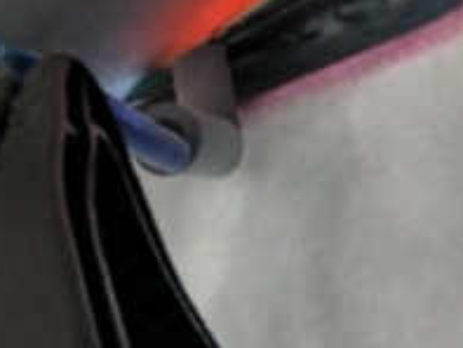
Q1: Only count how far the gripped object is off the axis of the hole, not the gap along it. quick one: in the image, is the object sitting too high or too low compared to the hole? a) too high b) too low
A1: b
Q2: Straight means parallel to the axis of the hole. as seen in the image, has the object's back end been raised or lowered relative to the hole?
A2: it's been raised.
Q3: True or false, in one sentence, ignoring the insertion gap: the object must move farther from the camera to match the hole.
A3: True, it must move farther from the camera.
